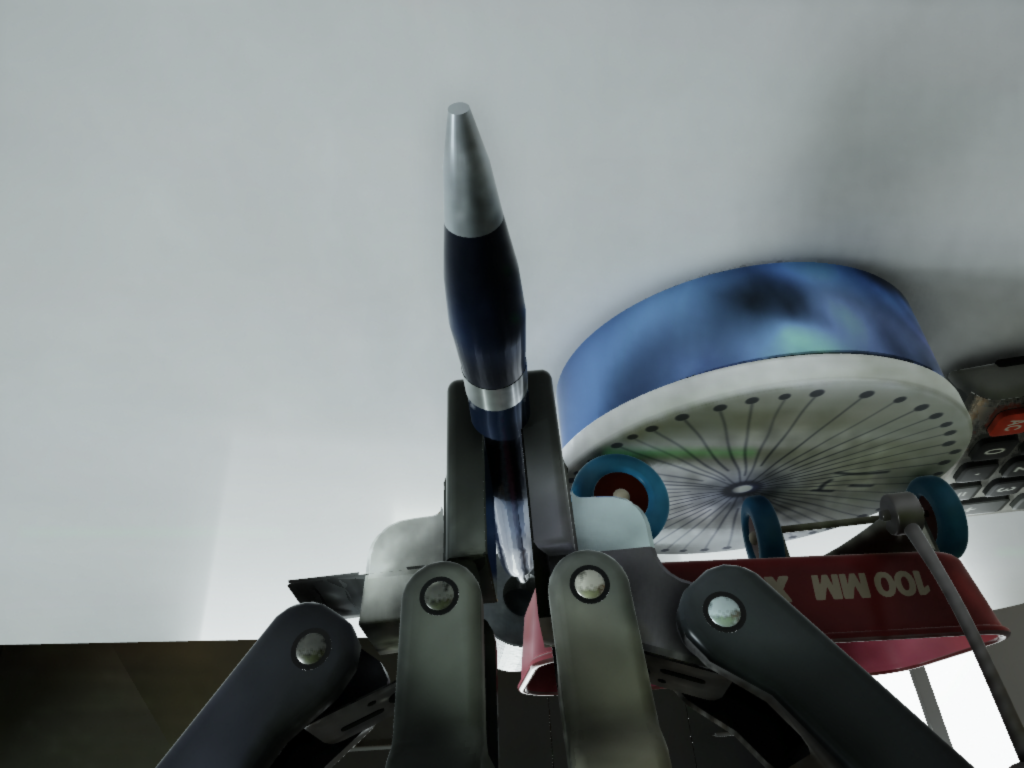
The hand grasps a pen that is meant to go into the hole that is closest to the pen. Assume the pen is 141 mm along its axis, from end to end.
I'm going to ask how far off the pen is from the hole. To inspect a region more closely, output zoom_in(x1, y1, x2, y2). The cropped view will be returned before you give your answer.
zoom_in(460, 520, 610, 670)
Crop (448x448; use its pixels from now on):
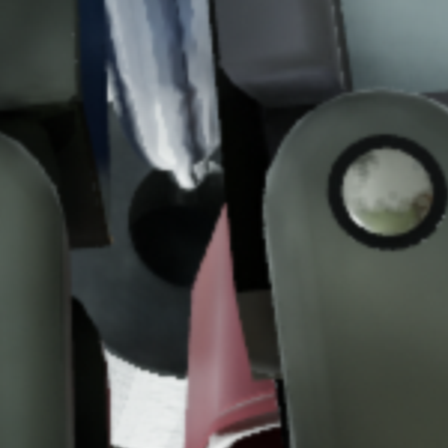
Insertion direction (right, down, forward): [-0.08, 0.54, 0.84]

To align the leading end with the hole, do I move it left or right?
Right

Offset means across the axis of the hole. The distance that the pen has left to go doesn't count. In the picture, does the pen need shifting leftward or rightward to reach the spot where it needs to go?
It needs shifting rightward.

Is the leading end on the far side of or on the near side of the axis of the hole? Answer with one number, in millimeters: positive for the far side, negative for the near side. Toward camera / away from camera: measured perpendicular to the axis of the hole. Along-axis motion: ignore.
2.6

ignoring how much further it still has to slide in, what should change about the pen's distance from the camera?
make it closer
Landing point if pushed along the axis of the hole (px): (182, 189)
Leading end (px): (188, 169)
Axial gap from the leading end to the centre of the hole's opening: 6.3 mm
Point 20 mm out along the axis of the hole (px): (212, 157)
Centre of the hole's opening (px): (190, 221)
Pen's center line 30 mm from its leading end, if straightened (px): (224, 57)
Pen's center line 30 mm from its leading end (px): (170, 35)
